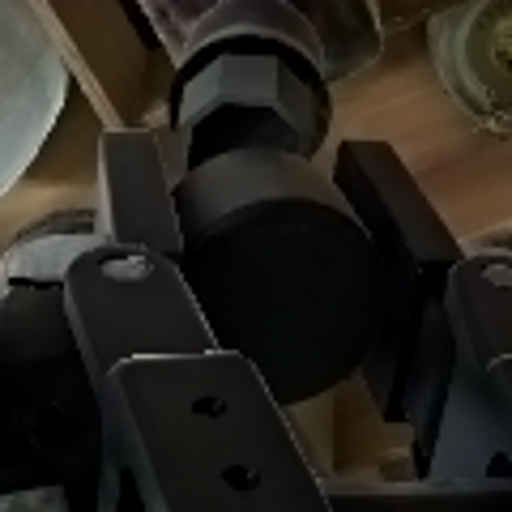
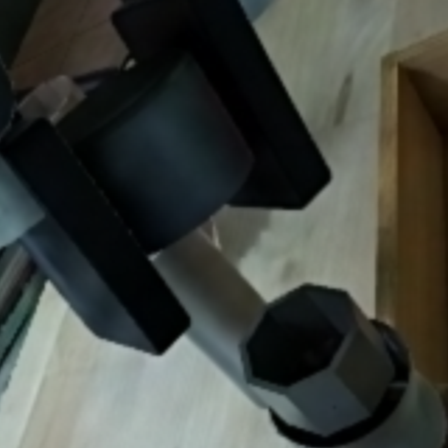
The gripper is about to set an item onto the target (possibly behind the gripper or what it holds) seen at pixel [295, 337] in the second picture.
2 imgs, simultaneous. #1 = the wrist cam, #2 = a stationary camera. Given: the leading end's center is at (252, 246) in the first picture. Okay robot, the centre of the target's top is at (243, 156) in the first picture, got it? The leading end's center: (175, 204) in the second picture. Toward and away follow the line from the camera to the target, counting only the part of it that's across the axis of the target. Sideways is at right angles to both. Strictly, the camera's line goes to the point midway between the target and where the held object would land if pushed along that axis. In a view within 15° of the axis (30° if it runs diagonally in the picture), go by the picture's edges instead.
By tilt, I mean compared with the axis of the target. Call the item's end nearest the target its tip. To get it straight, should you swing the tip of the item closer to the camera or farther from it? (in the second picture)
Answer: farther
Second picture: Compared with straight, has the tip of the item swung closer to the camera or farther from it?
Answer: closer
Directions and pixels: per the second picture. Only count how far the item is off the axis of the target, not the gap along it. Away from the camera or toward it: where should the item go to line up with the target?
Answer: Toward it
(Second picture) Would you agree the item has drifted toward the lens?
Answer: No
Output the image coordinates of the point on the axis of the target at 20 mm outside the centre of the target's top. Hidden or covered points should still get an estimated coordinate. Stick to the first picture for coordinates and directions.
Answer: (236, 229)
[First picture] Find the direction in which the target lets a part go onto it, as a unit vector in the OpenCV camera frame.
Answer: [0.21, -0.57, 0.79]
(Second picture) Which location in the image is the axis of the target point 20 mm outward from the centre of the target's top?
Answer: (233, 267)
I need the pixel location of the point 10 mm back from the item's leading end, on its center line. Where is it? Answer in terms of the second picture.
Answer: (137, 150)
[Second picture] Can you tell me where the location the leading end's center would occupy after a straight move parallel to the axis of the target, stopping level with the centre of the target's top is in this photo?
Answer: (278, 319)
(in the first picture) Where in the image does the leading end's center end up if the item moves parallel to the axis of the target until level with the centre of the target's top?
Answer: (261, 126)
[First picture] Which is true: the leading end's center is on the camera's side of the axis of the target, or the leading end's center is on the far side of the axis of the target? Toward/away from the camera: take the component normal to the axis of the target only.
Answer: camera's side
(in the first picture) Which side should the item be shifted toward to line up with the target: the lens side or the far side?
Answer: the far side
